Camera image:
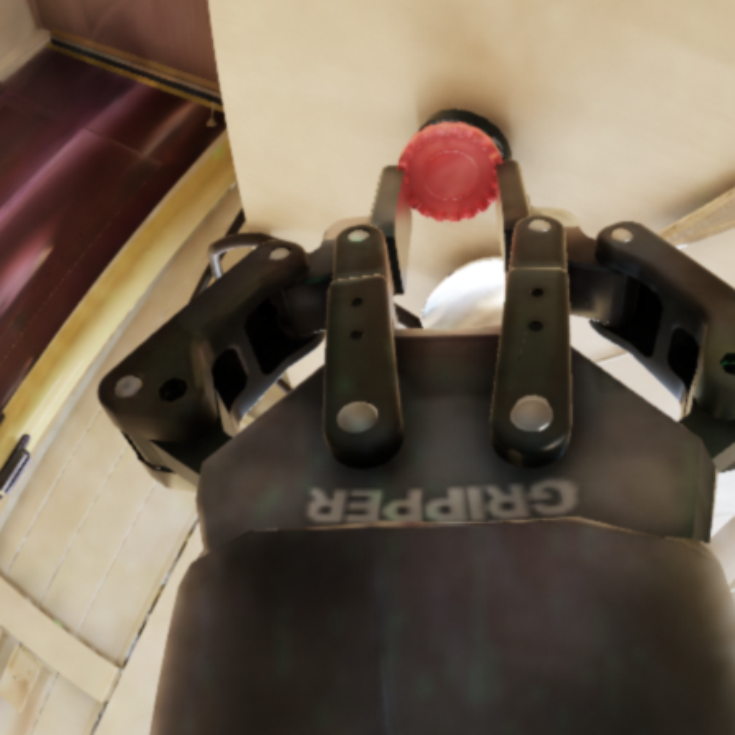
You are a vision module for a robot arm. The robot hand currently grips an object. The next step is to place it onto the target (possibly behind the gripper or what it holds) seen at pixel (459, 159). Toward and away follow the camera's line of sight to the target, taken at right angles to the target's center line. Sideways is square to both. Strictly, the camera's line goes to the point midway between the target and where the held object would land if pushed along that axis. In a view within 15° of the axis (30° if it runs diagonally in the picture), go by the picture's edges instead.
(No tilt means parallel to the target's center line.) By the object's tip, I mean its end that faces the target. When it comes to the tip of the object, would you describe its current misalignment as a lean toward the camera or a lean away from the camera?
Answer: Away

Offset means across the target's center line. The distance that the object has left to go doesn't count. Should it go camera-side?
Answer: No.

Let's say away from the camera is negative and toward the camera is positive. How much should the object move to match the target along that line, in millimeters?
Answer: -3.6 mm

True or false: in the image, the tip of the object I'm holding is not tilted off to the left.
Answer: False
